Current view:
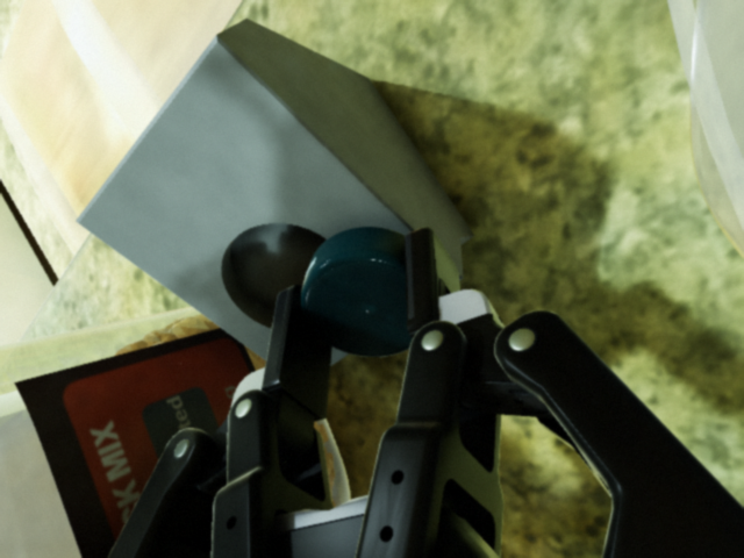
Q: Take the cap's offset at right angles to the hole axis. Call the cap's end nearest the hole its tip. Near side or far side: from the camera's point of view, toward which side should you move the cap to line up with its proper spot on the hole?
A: Far side
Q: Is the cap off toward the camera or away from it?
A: toward
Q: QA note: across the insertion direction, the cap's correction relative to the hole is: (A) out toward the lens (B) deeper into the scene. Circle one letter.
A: B
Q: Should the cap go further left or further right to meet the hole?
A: left
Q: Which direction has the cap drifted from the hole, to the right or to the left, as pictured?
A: It has drifted to the right.
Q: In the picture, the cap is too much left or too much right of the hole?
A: Too much right
